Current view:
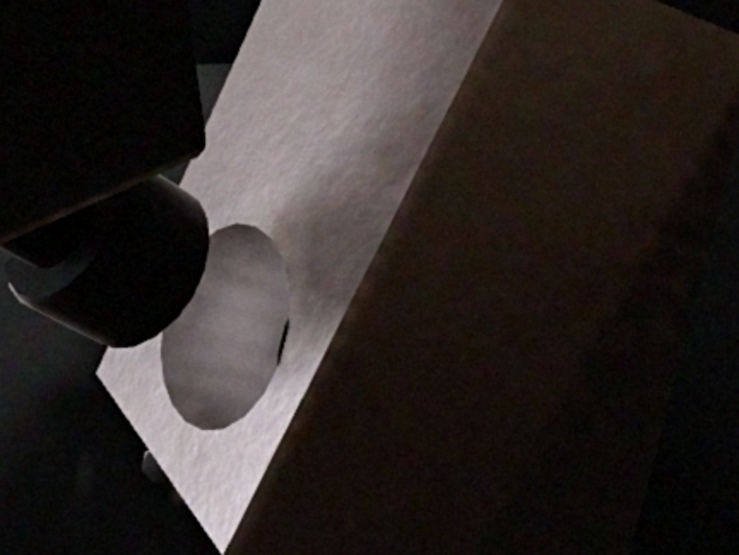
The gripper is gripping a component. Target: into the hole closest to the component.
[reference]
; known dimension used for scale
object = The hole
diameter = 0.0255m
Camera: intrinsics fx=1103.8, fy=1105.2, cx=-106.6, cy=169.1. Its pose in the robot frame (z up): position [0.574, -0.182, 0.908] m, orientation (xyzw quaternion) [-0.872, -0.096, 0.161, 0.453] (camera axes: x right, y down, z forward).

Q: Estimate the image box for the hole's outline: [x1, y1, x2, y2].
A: [161, 223, 289, 429]
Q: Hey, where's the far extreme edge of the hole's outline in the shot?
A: (165,309)
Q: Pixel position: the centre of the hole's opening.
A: (220,325)
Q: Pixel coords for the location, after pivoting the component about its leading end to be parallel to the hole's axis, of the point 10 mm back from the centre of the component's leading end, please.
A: (72,249)
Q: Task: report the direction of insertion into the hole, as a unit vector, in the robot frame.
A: [0.76, 0.35, -0.54]
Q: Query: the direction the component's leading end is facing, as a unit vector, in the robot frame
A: [0.60, 0.32, -0.73]
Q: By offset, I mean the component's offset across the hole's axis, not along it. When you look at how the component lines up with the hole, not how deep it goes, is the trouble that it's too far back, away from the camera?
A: No
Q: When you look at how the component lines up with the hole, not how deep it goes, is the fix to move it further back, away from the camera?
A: Yes
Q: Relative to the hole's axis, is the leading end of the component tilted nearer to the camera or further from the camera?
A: Further
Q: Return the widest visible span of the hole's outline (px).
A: 210
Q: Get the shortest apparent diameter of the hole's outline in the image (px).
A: 123
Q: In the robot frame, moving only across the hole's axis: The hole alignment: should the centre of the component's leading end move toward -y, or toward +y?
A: -y
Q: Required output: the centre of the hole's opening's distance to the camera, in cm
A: 14.2 cm
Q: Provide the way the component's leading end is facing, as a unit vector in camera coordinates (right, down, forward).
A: [0.80, 0.43, 0.41]
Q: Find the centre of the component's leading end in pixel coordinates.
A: (147,269)
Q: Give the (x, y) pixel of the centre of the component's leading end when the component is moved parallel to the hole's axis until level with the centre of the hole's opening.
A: (241,295)
